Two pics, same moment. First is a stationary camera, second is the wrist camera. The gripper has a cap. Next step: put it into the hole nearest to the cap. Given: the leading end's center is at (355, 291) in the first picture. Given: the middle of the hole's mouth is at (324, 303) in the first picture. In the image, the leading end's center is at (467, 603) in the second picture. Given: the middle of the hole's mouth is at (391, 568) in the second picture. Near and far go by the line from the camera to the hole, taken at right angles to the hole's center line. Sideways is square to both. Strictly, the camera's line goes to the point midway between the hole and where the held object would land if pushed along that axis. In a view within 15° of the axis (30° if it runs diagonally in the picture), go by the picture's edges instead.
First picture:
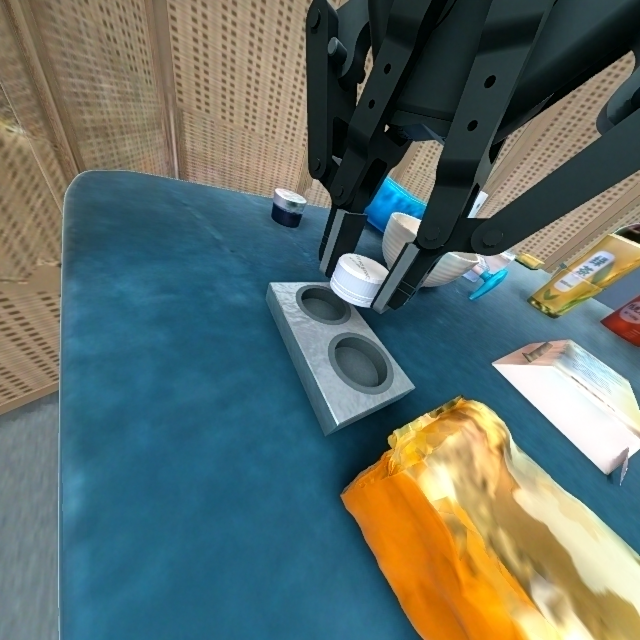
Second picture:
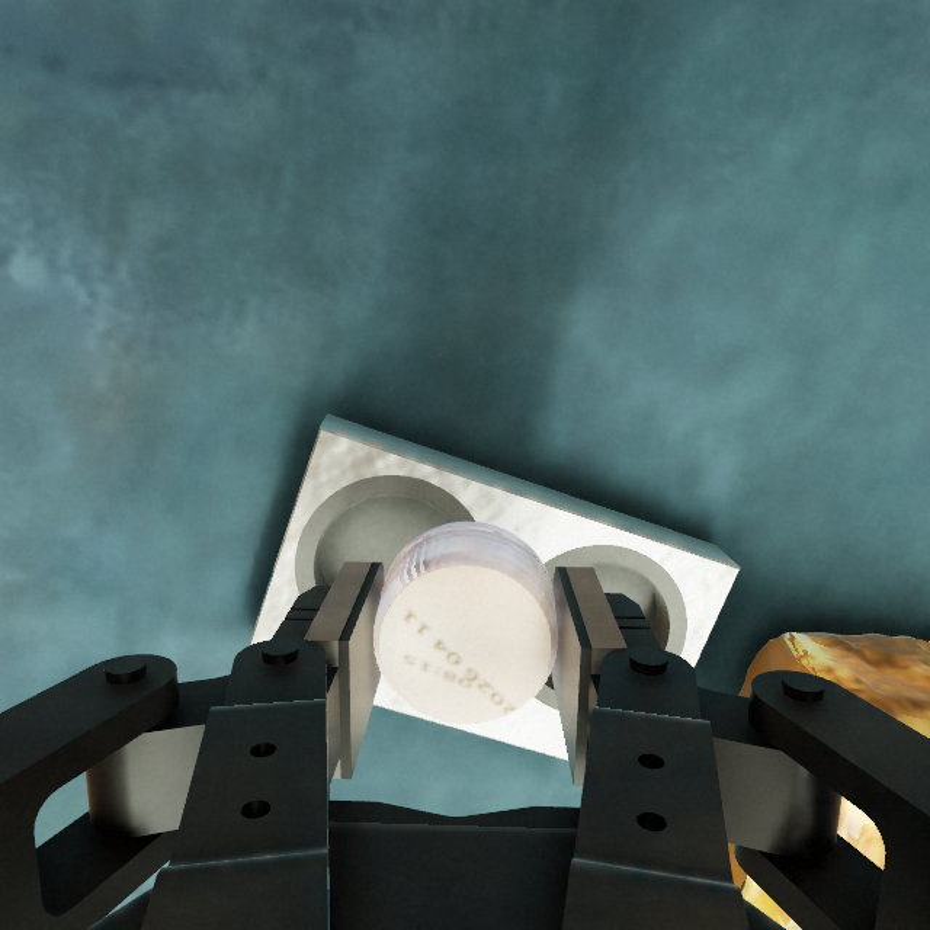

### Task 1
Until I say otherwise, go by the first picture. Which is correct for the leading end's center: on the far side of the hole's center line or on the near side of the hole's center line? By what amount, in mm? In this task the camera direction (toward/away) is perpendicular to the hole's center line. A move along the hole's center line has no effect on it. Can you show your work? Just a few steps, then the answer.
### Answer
The first picture: leading end at (355, 291), hole at (324, 303)
The second picture: leading end at (467, 603), hole at (391, 568)
Let g be the gap along the axis, d the offset away from the first picture's camera, and s the offset to the right in the first picture
s ≈ 14.3 mm
In the first picture it looks 15.0 mm out along the axis: 0.81 g + 0.58 d - 0.04 s = 15.0
In the second picture it looks 5.9 mm out along the axis: 0.36 g - 0.83 d - 0.42 s = 5.9
Solving: g = 22.5 mm, d = -4.6 mm
Answer: 4.6 mm to the near side
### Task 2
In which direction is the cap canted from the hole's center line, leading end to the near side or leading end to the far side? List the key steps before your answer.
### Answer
If it were straight, the cap would be seen about 61° from end-on
It's seen about 64° from end-on
Its tail end leans 64 - 61 = 3° to the far side, so its leading end points to the near side
Answer: Near side
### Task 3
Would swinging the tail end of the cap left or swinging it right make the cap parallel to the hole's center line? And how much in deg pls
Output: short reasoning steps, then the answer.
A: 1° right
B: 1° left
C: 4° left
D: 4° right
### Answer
Leading end at (355, 291)
10 mm back along its center line: (361, 276)
If it were straight, that would be at (362, 277)
The difference has a component of 1.2 px left
At about 1.7 px/mm, that's 1.2 / 1.7 = 0.7 mm
Its tail end leans asin(0.7 / 10) = 4° that way, so its leading end points right
Answer: D
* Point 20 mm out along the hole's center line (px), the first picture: (335, 280)
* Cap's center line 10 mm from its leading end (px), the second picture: (467, 625)
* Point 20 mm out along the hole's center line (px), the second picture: (389, 606)
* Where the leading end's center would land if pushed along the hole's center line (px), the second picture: (460, 561)
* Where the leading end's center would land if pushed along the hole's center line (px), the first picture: (340, 316)
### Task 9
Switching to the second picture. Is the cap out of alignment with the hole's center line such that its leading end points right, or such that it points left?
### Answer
Right
